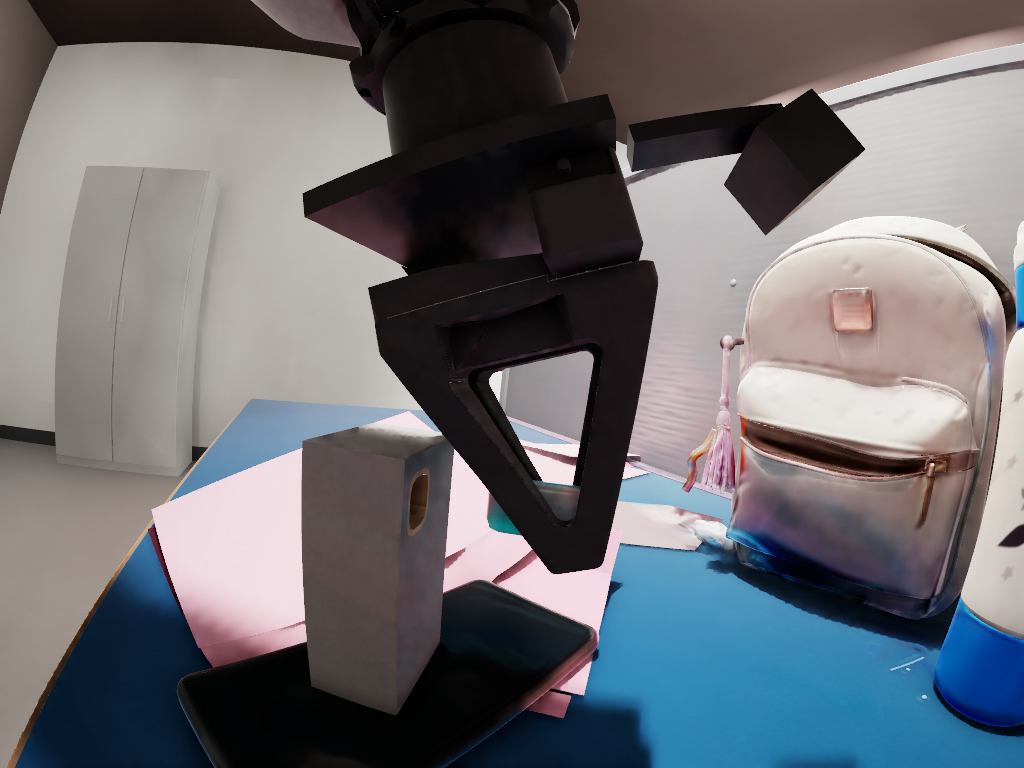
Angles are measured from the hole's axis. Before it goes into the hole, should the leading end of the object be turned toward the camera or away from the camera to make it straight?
toward

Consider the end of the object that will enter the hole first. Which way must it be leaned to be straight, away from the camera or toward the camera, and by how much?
Toward the camera, 3°

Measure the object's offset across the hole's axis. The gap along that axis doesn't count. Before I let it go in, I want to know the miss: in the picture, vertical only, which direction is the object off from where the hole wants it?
Up

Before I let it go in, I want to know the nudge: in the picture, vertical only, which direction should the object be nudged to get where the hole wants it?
Down
